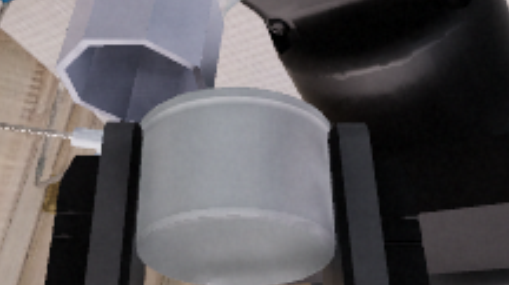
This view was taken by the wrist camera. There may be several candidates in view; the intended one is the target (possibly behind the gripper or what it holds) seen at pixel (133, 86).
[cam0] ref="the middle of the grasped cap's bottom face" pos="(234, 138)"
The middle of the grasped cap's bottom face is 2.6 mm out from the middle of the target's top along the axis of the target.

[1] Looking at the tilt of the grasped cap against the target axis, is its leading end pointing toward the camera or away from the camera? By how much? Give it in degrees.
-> toward, 1°

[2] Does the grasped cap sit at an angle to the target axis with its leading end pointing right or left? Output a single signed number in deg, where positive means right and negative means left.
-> -7

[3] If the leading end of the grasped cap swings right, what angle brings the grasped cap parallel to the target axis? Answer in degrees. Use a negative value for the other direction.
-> 7

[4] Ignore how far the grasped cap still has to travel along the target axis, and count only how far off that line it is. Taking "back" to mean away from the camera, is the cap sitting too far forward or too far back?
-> too far back
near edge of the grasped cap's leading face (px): (250, 86)
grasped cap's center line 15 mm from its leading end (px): (234, 218)
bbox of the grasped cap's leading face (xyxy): [137, 85, 332, 181]
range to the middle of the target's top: 13.3 cm
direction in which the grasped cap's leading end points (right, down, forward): [0.03, -0.82, 0.56]
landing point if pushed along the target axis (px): (236, 126)
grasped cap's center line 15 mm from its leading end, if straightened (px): (223, 216)
